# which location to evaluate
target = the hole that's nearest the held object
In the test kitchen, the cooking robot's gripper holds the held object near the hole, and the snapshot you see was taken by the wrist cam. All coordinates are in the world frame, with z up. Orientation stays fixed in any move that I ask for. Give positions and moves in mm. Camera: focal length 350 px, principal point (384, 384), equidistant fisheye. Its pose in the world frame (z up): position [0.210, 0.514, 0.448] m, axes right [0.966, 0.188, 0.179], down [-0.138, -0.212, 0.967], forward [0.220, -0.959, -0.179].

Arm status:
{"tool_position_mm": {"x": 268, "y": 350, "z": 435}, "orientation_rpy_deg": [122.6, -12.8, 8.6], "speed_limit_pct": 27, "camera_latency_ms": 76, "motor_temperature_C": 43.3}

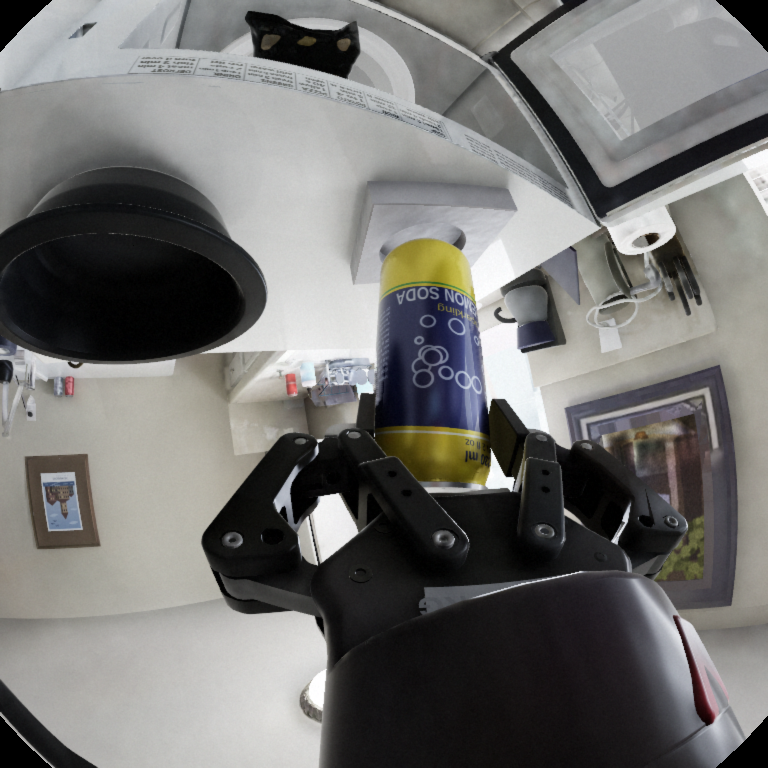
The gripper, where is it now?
{"x": 268, "y": 350, "z": 435}
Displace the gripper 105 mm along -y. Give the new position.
{"x": 268, "y": 245, "z": 435}
